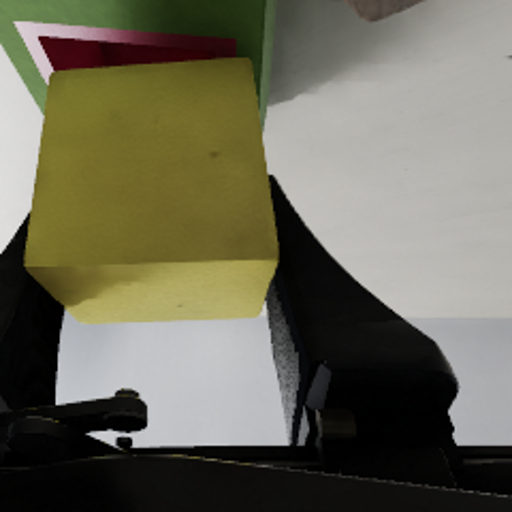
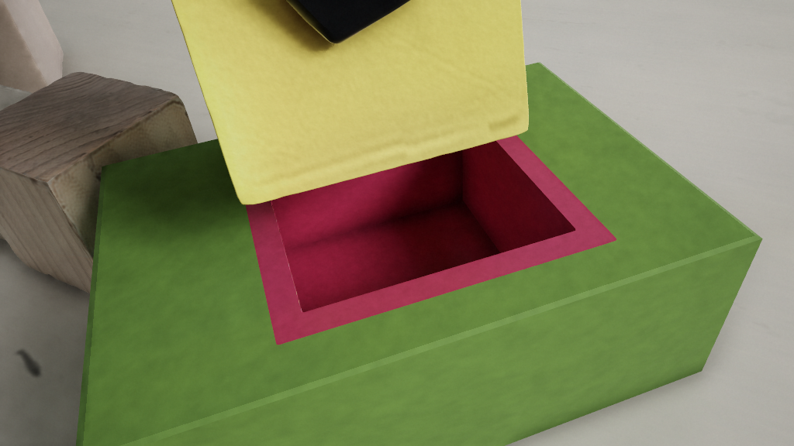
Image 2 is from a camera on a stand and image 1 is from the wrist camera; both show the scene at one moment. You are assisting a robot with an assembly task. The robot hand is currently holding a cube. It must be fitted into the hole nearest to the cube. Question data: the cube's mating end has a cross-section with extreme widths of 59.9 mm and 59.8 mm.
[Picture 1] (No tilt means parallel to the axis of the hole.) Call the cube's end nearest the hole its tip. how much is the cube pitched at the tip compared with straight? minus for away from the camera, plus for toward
-6°
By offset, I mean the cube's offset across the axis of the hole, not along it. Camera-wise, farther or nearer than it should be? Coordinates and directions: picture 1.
Nearer
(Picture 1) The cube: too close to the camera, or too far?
Too close
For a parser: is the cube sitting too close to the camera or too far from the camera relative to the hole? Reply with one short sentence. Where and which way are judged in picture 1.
It is too close to the camera.
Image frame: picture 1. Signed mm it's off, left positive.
-9.0 mm
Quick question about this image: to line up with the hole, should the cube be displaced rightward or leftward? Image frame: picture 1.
It should be displaced leftward.
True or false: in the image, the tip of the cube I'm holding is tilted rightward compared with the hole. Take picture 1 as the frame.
False
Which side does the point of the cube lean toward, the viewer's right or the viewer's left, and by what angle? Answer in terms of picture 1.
The viewer's left, 13°
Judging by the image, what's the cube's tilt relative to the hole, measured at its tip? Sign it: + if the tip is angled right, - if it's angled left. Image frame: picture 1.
-13°
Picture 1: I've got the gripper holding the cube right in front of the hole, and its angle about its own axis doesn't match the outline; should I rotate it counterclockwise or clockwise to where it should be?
Rotate it 2° counterclockwise.
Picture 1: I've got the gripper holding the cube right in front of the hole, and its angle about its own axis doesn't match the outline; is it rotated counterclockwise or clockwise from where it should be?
It's rotated 2° clockwise from where it should be.
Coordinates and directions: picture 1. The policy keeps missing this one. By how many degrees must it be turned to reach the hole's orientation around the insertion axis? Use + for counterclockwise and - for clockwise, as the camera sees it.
2°
